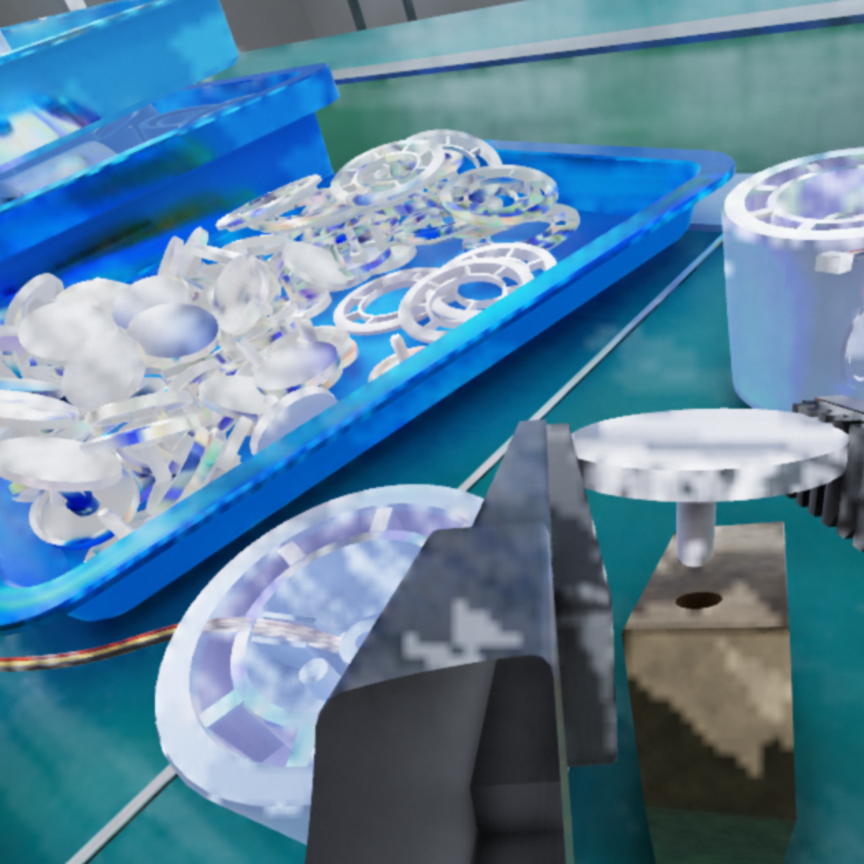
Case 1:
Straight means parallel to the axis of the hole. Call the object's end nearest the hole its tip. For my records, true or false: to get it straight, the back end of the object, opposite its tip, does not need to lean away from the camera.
False
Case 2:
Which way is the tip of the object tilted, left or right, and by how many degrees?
Left, 6 degrees
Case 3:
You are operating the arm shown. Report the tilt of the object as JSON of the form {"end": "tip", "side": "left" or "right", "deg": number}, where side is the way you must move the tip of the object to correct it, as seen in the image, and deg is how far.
{"end": "tip", "side": "right", "deg": 6}
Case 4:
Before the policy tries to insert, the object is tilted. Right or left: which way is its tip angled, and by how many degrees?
Left, 6 degrees
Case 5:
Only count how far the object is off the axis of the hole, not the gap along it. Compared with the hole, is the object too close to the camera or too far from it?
Too far
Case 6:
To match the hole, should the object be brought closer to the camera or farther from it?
Closer
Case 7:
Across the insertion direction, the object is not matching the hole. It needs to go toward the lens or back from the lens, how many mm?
Toward the lens, 2 mm.
